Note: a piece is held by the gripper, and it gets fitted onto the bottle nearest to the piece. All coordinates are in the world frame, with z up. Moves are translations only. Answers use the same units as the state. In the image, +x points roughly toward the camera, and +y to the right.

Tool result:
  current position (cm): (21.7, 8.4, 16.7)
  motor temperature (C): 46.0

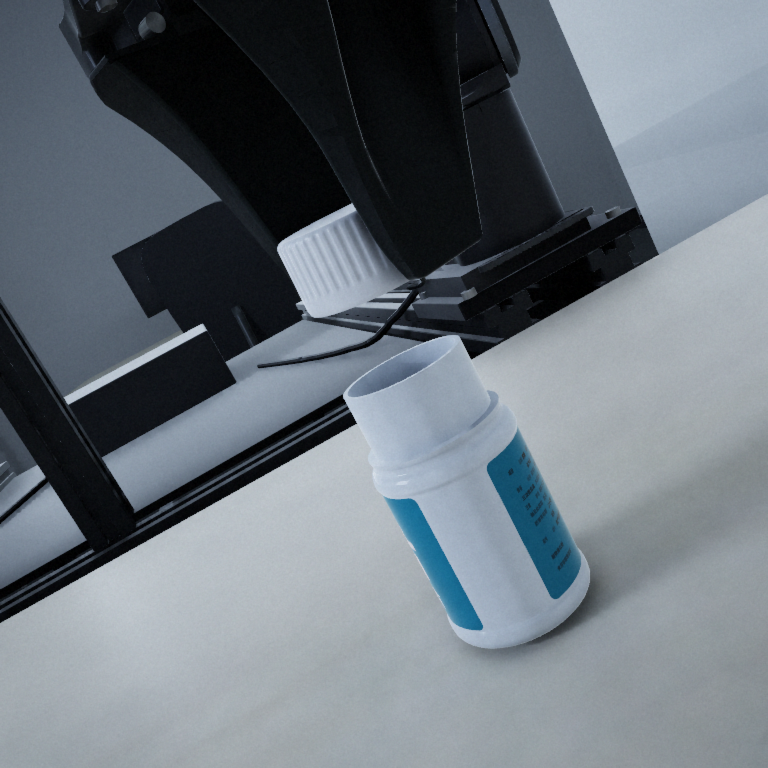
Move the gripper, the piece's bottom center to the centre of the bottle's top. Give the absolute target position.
(21.9, 7.9, 14.7)
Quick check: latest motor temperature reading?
46.0 C
